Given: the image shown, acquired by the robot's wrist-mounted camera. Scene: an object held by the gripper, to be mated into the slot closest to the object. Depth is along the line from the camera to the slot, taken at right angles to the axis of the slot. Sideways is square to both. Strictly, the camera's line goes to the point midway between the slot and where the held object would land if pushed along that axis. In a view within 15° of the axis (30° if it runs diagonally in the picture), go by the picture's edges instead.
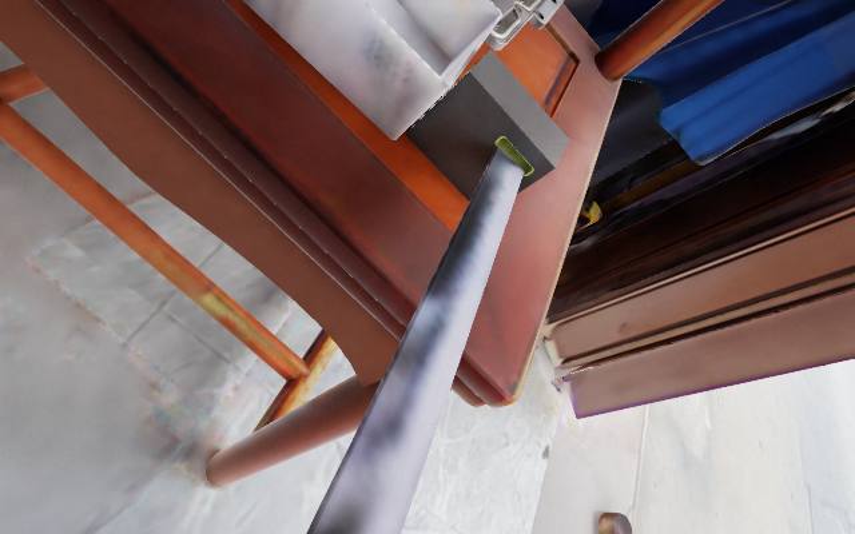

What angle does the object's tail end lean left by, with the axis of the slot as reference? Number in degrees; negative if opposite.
-4
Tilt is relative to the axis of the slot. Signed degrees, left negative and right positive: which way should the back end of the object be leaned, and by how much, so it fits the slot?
-4°
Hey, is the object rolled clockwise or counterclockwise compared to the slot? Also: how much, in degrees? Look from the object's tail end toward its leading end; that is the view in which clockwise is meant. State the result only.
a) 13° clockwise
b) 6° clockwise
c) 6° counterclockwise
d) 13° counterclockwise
c
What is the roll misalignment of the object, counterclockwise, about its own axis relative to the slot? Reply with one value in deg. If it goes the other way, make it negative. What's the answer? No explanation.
6
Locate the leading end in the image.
(509, 161)
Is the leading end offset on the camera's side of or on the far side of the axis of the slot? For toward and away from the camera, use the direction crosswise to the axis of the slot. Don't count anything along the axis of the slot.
far side
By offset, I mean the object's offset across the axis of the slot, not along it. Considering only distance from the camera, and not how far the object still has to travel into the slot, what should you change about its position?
Move it closer to the camera
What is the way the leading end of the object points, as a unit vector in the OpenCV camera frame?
[0.27, -0.53, 0.80]
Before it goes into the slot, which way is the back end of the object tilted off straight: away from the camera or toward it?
The back end is tilted 11° toward the camera.
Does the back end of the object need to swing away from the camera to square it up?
Yes
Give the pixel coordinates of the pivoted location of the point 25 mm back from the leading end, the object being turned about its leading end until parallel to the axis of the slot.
(494, 185)
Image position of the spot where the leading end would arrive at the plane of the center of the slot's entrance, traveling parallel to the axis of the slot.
(510, 160)
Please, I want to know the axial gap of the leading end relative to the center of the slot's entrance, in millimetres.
1.3
